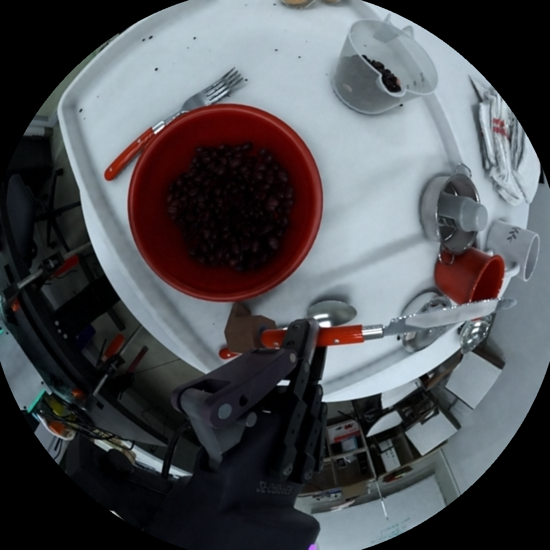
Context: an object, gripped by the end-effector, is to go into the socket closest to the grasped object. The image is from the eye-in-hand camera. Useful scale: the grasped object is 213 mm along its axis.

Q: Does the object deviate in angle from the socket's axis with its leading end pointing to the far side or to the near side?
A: near side

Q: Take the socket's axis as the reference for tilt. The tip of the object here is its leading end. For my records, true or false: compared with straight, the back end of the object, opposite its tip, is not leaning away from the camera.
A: False

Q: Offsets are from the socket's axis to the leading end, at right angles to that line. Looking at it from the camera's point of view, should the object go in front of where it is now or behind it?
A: behind

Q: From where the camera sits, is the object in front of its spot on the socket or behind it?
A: in front

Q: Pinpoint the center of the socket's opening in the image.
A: (266,336)

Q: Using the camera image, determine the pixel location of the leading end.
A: (262,339)

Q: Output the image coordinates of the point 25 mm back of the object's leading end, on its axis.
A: (287,338)

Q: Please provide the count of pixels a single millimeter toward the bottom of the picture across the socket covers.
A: 1.1

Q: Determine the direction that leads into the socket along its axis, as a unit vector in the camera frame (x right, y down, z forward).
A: [-0.80, 0.20, 0.57]

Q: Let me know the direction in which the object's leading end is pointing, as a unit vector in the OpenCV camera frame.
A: [-0.84, 0.18, 0.51]

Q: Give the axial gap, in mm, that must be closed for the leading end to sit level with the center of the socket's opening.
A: 2.6 mm

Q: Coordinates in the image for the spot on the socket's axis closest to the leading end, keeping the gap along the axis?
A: (268,336)

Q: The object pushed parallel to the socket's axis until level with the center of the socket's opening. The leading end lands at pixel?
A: (260,339)
